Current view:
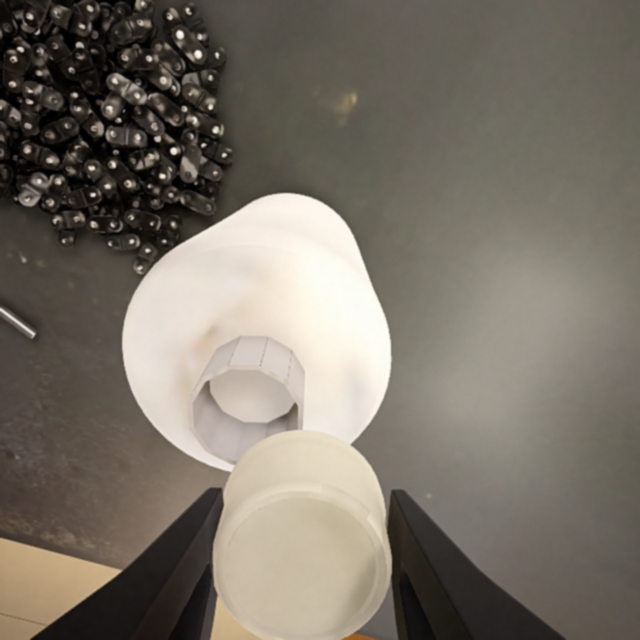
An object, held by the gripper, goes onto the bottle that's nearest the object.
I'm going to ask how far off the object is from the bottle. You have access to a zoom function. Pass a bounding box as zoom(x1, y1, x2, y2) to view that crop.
zoom(160, 260, 530, 630)
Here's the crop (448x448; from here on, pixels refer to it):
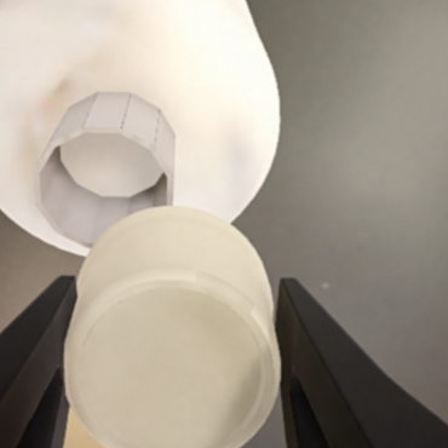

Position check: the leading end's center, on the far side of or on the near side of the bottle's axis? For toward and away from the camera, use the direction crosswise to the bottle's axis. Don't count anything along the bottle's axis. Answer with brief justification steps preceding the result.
Leading end at [174, 295], bottle at [103, 189]
Gap along the axis ≈ 15.9 mm
Pushed straight on, it lands at [175, 248]
Its miss has a component of 48.4 px to the far side
Scale that way ≈ 3.69 px/mm
Offset = 48.4 / 3.69 = 13.1 mm
Answer: Far side

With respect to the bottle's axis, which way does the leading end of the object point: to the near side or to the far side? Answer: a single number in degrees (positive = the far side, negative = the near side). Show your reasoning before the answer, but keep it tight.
If it were straight, the object would be seen about 41° from end-on
It's seen about 29° from end-on
Its rear end leans 41 - 29 = 12° to the near side, so its leading end points to the far side
Answer: +12

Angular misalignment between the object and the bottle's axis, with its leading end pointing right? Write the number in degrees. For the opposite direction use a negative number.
+1
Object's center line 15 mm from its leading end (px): [172, 338]
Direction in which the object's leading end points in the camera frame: [-0.01, -0.13, 0.99]
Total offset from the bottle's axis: 22.6 mm
